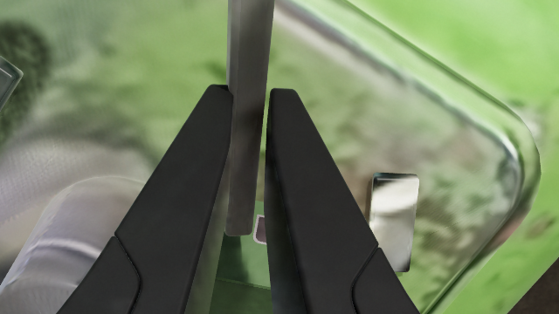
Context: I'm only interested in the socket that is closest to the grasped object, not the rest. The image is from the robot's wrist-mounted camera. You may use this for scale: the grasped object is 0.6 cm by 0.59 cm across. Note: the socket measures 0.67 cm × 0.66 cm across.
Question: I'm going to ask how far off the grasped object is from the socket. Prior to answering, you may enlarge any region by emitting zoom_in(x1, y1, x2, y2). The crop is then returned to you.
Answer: zoom_in(160, 120, 330, 290)
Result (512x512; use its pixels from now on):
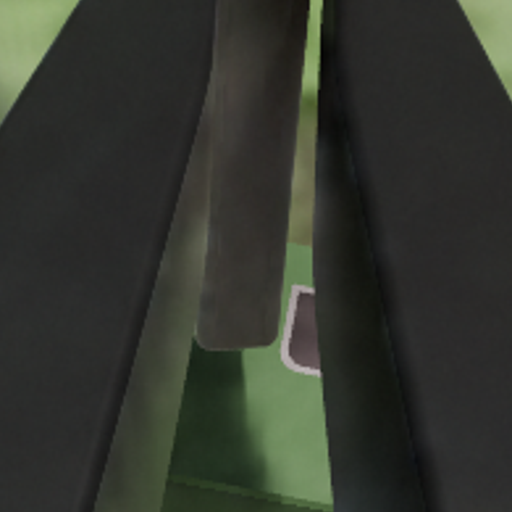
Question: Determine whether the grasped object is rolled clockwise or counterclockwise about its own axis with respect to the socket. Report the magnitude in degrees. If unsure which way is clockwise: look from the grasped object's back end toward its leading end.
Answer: Counterclockwise, 15.3°
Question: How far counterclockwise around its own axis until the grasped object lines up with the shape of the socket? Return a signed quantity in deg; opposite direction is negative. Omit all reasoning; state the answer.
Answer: -15.3
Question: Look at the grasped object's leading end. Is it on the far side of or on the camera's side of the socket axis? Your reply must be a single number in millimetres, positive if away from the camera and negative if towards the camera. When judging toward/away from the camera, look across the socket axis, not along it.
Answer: -5.8
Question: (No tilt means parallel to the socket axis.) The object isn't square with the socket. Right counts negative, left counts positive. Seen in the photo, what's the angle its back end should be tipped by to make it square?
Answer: -3.2°
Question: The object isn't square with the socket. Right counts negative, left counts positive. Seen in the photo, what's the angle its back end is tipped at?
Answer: 3.2°
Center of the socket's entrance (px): (334, 335)
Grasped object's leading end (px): (234, 320)
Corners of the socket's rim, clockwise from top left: (298, 291), (382, 307), (371, 380), (285, 363)
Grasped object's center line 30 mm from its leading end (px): (250, 51)
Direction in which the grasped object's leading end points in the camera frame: [-0.09, 0.62, 0.78]
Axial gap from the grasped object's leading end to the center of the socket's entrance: 8.4 mm
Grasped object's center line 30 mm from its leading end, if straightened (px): (279, 53)
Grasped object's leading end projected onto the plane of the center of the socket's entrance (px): (224, 378)
